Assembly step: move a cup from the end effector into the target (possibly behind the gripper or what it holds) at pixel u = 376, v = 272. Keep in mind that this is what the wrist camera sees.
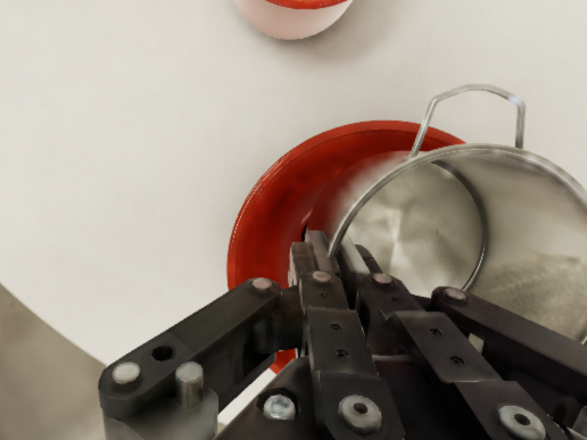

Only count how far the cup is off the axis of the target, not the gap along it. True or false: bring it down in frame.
True

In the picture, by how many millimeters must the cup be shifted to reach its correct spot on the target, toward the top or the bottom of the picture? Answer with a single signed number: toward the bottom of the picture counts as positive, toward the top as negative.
+20.2 mm

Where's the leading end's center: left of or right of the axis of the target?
Right

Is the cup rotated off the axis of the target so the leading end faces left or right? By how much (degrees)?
Left, 1.1°
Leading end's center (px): (394, 241)
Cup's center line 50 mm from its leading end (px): (442, 272)
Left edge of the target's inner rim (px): (234, 269)
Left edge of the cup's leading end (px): (304, 240)
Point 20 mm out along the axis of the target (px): (388, 284)
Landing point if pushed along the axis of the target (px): (385, 236)
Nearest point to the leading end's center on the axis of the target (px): (384, 280)
